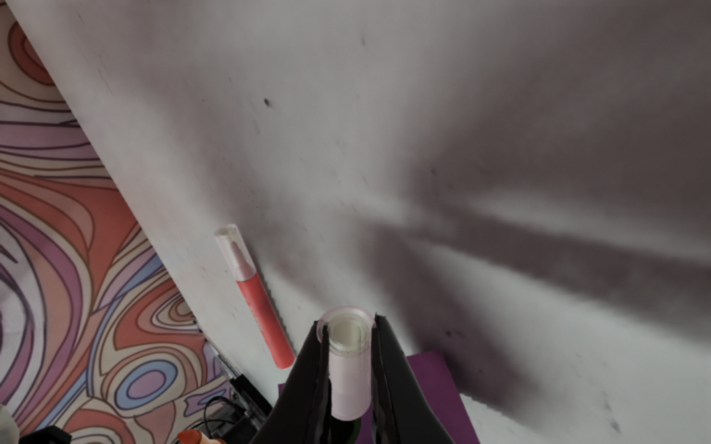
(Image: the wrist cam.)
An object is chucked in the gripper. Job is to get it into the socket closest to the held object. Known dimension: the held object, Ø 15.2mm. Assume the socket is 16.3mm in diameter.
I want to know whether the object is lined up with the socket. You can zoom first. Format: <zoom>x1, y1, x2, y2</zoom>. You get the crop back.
<zoom>270, 264, 450, 444</zoom>
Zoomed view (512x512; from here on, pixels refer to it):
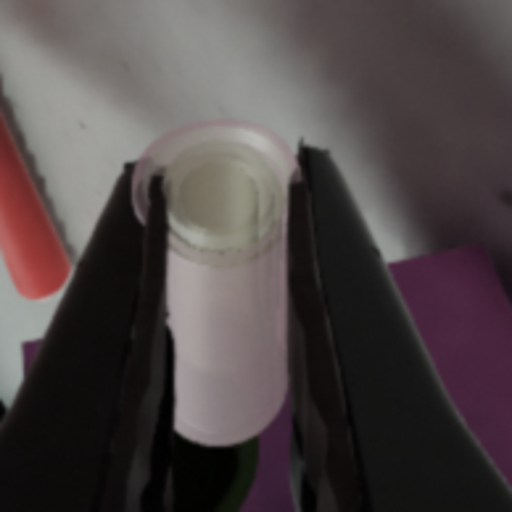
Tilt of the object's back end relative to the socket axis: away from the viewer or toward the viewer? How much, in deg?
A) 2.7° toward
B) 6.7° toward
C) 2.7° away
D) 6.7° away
C
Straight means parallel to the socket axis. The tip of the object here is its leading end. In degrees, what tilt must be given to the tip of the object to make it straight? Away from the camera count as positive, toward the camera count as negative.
+2.7°
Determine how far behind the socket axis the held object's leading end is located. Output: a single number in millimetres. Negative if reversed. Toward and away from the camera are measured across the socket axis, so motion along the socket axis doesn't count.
4
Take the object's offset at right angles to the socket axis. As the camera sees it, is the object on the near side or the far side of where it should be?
the far side
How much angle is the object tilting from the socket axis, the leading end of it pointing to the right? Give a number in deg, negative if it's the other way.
-0.4
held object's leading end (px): [219, 373]
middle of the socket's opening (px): [168, 446]
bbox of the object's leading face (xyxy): [151, 308, 288, 446]
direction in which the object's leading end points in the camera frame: [-0.01, 0.77, 0.64]
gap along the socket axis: 8 mm
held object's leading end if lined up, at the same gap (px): [165, 419]
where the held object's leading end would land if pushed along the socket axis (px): [220, 402]
